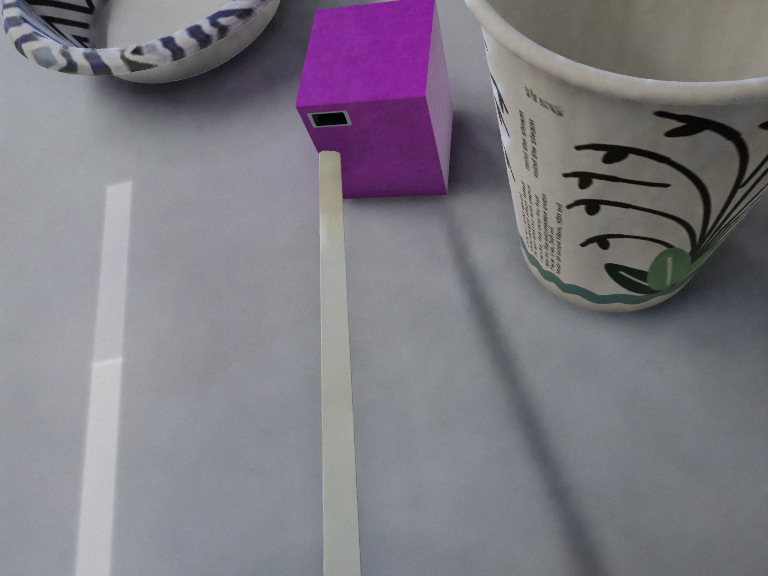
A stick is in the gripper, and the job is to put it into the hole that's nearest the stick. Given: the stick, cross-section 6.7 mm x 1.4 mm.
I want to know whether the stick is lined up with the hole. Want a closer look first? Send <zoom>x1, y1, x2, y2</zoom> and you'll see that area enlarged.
<zoom>250, 80, 390, 220</zoom>
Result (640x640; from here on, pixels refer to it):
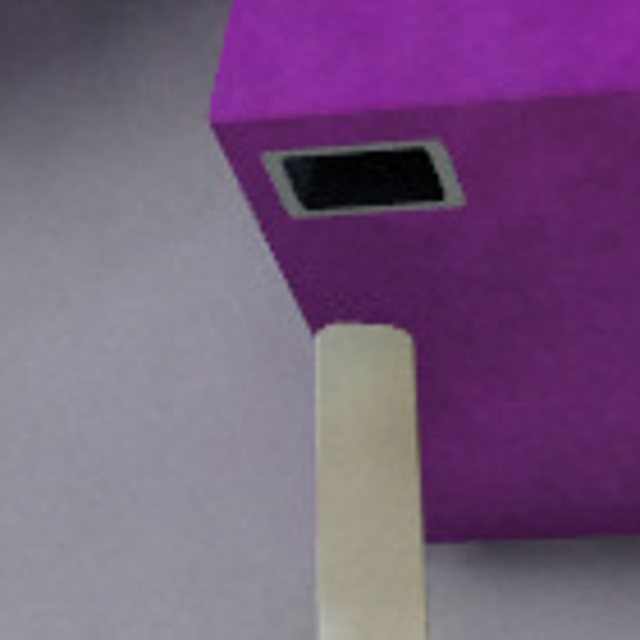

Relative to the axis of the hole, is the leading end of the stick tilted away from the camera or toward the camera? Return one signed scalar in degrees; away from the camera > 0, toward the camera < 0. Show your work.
If it were straight, the stick would be seen about 53° from end-on
It's seen about 36° from end-on
Its tail end leans 53 - 36 = 17° toward the camera, so its leading end points away from the camera
So: 17

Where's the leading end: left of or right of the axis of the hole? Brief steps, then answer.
Leading end at (364, 330), hole at (363, 179)
Gap along the axis ≈ 12.3 mm
Pushed straight in, it lands at (388, 191)
Its miss has a component of 26.5 px right
Scale that way ≈ 14.31 px/mm
Offset = 26.5 / 14.31 = 1.9 mm
So: right

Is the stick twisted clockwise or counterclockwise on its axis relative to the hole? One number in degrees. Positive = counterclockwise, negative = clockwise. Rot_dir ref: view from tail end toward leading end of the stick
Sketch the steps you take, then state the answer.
Across its leading end, its midline runs from (316, 329) to (411, 332)
Matched to the hole, that would run from (318, 341) to (409, 320)
So it's rolled about 17° clockwise
So: -17

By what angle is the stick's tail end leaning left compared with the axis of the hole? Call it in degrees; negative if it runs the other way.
-7

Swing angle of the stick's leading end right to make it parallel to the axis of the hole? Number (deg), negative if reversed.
7
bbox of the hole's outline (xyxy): [278, 146, 448, 211]
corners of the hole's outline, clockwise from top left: (278, 157), (426, 146), (448, 201), (303, 211)
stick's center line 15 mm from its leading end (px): (368, 468)
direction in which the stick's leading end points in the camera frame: [-0.08, -0.75, 0.66]
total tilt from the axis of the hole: 19 deg
